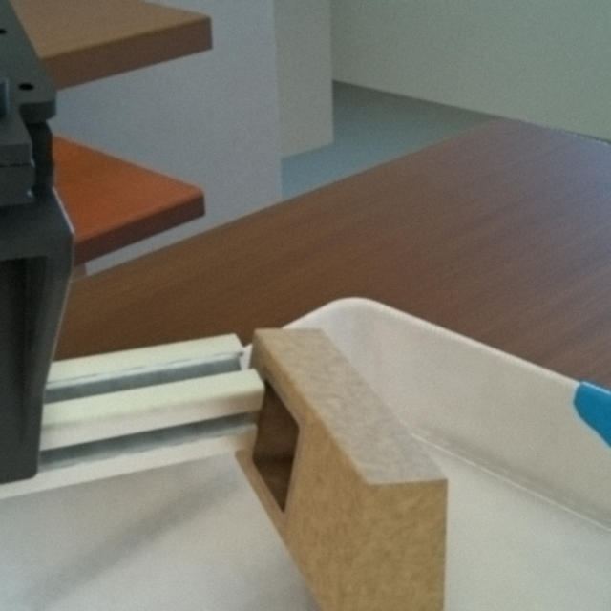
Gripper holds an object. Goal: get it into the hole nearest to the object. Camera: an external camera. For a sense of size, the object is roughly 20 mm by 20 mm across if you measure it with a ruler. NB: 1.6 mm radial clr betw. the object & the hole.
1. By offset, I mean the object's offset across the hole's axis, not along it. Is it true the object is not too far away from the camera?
No
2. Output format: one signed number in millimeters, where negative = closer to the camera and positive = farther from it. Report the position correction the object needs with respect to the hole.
-8.8
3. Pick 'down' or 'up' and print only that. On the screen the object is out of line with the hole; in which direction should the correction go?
down
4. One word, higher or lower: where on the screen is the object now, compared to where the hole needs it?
higher
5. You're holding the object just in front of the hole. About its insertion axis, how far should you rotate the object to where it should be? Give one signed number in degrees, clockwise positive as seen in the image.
-13°
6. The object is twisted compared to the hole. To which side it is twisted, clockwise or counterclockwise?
Clockwise
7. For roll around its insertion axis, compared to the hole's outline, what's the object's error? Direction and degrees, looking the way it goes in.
Clockwise 13°
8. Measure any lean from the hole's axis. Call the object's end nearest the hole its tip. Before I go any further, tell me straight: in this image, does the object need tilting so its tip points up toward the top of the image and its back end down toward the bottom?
No
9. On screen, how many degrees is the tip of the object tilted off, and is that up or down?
7°, up
